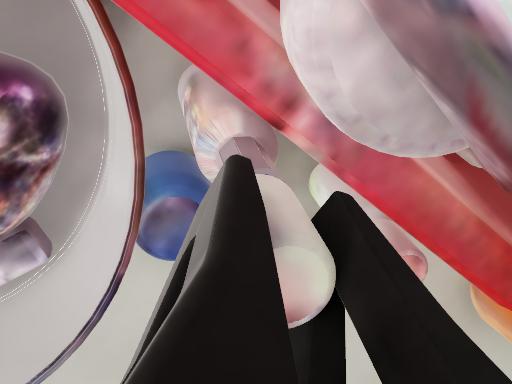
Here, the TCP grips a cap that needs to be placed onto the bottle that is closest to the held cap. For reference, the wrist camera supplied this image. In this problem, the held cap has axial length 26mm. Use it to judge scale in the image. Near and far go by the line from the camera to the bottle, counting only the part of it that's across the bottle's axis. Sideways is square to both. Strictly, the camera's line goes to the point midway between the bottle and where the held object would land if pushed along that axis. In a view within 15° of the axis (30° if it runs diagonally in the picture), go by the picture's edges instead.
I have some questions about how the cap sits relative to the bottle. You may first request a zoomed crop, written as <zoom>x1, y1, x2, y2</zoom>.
<zoom>110, 90, 330, 310</zoom>
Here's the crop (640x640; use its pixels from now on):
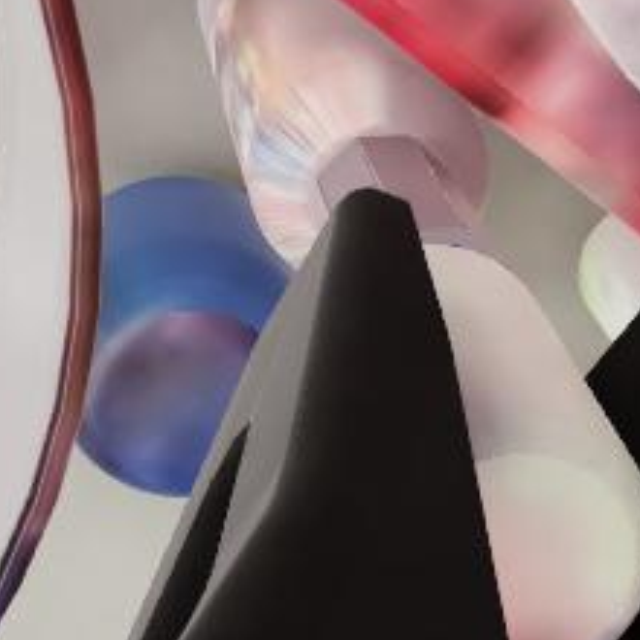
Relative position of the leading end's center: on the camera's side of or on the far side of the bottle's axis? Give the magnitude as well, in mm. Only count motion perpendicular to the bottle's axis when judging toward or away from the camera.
6.3 mm to the camera's side
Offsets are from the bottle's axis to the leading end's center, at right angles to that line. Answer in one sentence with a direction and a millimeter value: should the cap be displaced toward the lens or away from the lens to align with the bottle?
It should be displaced 6.3 mm away from the lens.
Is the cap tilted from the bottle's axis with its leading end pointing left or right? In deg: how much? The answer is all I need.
0 degrees
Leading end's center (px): (417, 358)
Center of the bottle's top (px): (432, 301)
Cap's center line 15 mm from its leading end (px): (464, 469)
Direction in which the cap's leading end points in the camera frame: [-0.18, -0.39, 0.90]
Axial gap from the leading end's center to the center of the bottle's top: 19.7 mm
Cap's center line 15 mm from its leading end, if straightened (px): (466, 469)
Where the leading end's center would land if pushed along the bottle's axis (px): (369, 247)
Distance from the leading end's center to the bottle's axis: 6.8 mm
